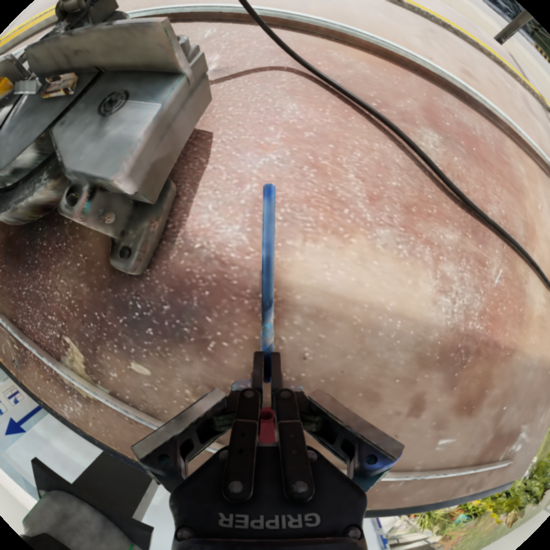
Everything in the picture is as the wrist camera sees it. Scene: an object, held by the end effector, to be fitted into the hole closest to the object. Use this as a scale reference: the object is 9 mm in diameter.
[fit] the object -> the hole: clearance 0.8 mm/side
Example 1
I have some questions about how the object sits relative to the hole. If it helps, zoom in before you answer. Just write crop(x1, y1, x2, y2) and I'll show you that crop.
crop(220, 340, 320, 440)
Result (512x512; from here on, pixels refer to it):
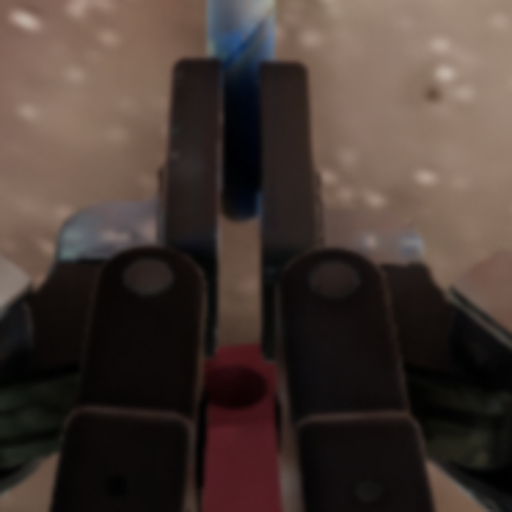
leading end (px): x=240, y=215
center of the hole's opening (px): x=233, y=387
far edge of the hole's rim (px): x=233, y=365
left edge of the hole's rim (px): x=198, y=386
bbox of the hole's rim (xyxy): [198, 365, 268, 409]
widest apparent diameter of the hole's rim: 69 px
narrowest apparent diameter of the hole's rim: 44 px
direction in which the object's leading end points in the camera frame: [-0.02, 0.99, 0.16]
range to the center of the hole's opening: 21.2 cm
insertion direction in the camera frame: [-0.03, 0.98, 0.18]
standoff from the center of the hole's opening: 33 mm
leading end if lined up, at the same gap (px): x=235, y=222
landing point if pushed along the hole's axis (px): x=237, y=379
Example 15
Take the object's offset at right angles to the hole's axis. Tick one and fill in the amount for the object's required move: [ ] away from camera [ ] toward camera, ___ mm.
Toward camera, 2 mm
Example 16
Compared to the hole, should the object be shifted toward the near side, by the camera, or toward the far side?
Toward the near side, 2 mm.
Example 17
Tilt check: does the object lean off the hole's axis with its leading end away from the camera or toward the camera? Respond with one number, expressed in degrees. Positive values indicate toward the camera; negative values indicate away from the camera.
1
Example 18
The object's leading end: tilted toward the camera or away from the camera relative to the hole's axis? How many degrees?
toward, 1 deg
